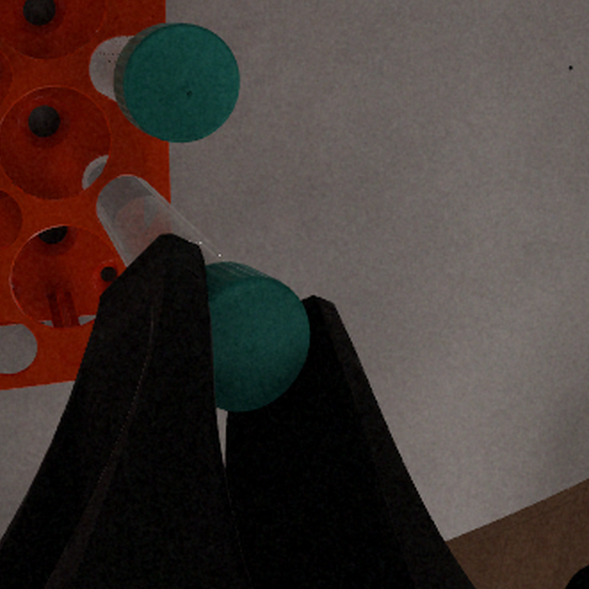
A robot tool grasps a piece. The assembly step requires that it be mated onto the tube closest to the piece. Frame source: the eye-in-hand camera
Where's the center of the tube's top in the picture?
[186, 281]
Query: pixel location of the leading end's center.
[220, 327]
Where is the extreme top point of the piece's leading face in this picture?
[215, 261]
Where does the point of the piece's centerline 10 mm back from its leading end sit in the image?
[249, 345]
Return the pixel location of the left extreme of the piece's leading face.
[156, 340]
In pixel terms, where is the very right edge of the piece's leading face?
[279, 315]
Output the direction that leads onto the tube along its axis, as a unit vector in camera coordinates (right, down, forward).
[-0.35, -0.27, 0.90]
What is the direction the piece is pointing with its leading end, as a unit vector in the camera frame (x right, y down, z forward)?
[-0.49, -0.15, 0.86]
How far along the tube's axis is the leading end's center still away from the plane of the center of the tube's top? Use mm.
21 mm
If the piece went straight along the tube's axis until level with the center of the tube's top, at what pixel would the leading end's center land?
[186, 283]
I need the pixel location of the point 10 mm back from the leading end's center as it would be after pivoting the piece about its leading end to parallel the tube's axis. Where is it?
[240, 353]
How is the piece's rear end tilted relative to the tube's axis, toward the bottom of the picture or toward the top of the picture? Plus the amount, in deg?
Up, 5.6°
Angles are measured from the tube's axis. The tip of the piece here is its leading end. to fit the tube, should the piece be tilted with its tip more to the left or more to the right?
right
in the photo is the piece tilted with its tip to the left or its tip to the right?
left
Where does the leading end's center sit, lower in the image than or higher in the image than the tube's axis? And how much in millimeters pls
0 mm
